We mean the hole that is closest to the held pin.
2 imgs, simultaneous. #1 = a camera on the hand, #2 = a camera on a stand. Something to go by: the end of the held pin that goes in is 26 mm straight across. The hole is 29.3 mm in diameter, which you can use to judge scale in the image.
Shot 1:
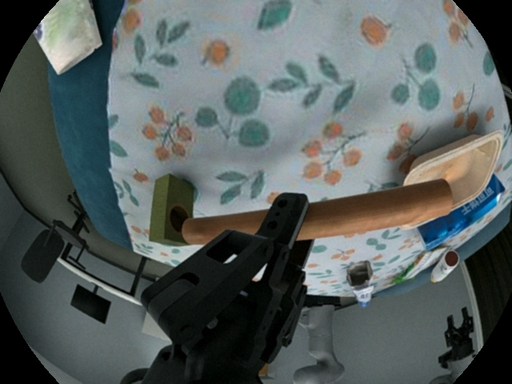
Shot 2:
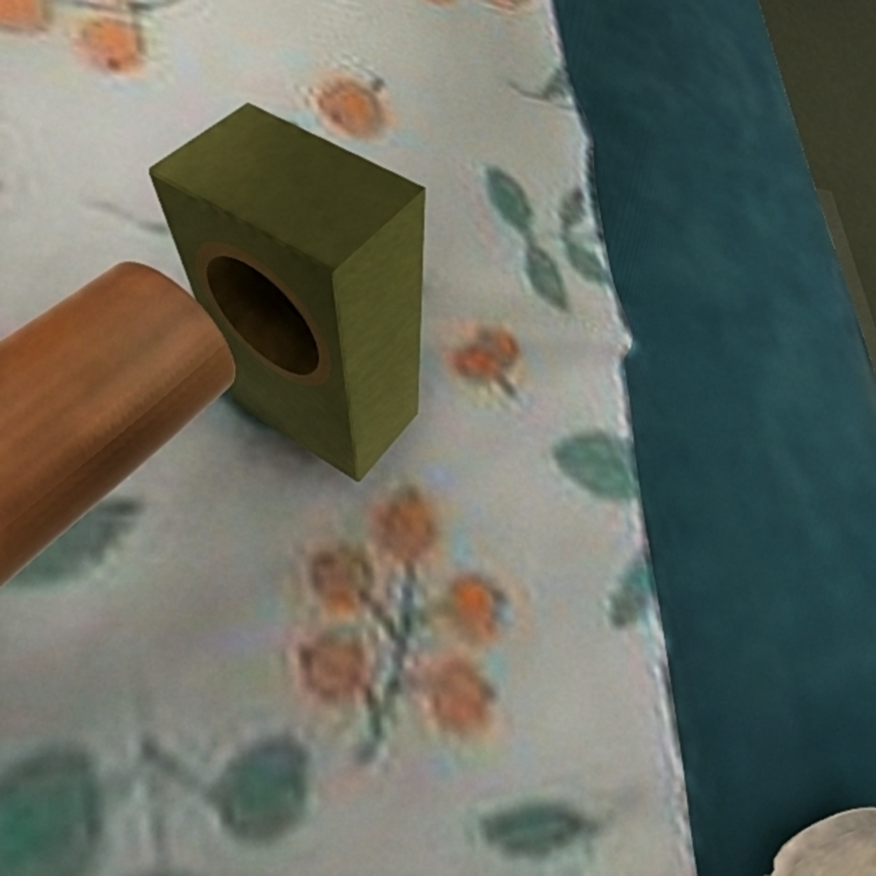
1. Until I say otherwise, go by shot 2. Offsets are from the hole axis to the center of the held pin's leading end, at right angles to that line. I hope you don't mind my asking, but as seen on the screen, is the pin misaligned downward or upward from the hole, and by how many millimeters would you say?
Upward, 8.5 mm
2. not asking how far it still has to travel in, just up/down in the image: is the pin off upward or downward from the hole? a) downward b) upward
b
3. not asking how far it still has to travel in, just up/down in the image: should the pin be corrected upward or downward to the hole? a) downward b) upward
a
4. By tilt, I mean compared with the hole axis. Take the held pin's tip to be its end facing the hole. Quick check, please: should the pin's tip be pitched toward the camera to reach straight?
Yes
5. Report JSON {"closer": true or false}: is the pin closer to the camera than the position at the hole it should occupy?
{"closer": true}
